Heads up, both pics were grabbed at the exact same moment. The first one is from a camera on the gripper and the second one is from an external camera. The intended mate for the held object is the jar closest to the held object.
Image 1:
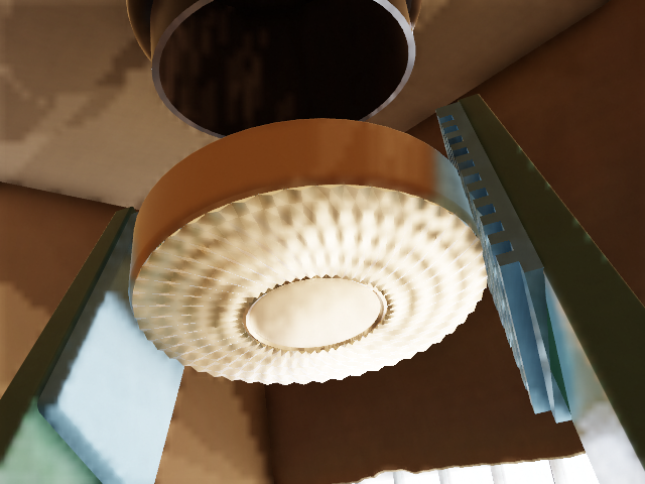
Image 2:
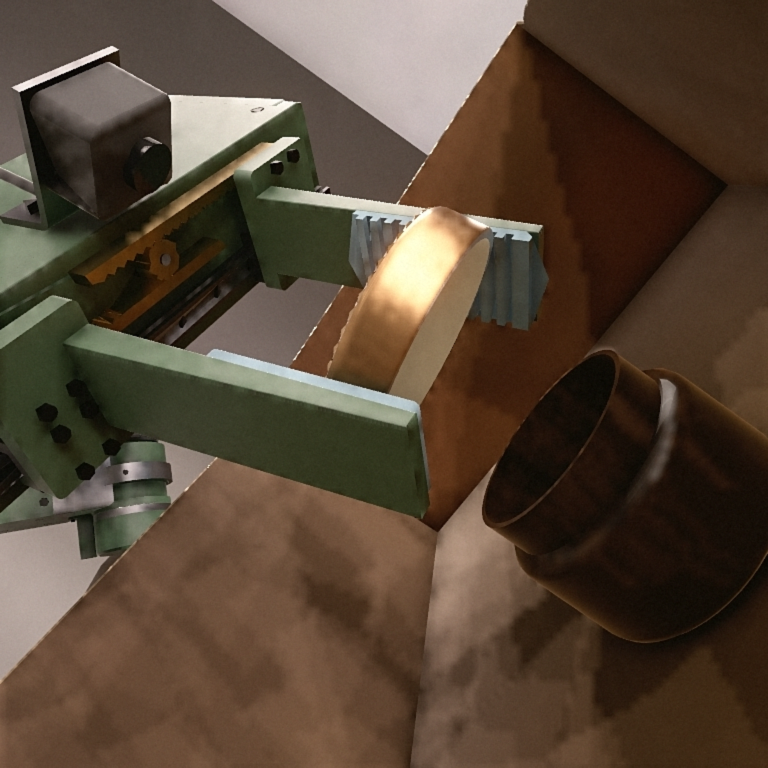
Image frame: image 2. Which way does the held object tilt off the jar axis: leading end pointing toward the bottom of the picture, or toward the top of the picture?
Up

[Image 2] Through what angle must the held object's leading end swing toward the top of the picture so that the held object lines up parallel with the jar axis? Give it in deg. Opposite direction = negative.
-8

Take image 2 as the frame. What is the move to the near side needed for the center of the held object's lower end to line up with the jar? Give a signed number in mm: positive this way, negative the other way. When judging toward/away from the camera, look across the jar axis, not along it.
-3.0

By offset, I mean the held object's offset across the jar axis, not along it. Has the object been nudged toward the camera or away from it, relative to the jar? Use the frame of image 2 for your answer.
Toward it

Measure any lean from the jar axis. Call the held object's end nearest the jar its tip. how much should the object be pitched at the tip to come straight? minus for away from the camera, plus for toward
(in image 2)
-14°

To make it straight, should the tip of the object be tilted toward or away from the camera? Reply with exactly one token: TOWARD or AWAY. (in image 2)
AWAY
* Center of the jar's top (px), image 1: x=286, y=76
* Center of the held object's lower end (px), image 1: x=306, y=245
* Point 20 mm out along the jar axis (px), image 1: x=298, y=174
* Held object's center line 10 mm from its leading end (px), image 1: x=312, y=296
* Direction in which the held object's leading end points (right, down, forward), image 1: [-0.11, -0.79, 0.61]
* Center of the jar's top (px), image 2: x=545, y=436
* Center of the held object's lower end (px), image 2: x=433, y=350
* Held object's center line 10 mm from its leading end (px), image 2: x=392, y=328
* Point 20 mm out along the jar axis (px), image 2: x=471, y=385
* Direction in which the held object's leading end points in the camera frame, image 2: [0.87, 0.46, -0.19]
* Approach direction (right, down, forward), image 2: [0.82, 0.57, 0.06]
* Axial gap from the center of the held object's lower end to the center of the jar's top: 31.4 mm
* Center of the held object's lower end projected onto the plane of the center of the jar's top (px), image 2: x=553, y=433
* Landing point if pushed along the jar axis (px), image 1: x=287, y=87
